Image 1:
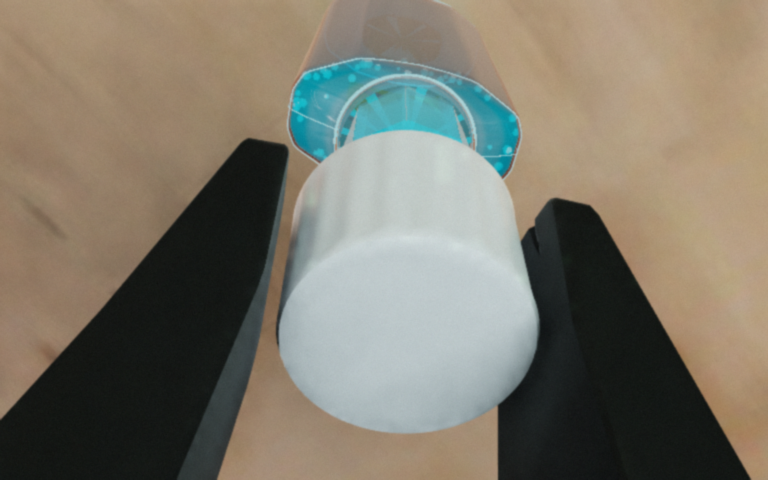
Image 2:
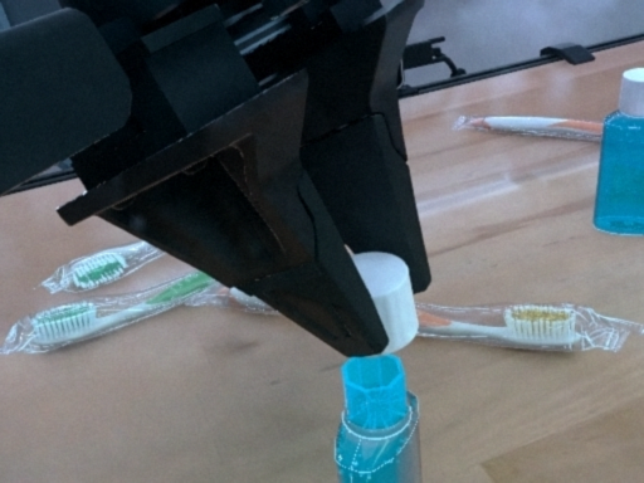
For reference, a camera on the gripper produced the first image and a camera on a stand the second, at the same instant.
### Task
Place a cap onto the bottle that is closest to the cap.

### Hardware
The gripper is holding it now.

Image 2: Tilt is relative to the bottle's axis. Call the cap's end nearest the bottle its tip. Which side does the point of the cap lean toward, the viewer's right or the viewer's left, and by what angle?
The viewer's right, 5°

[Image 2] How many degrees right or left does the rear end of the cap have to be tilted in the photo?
5° right.

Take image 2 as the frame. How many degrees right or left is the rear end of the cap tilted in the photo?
5° left.

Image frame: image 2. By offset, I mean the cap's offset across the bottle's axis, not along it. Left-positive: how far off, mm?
-1.7 mm
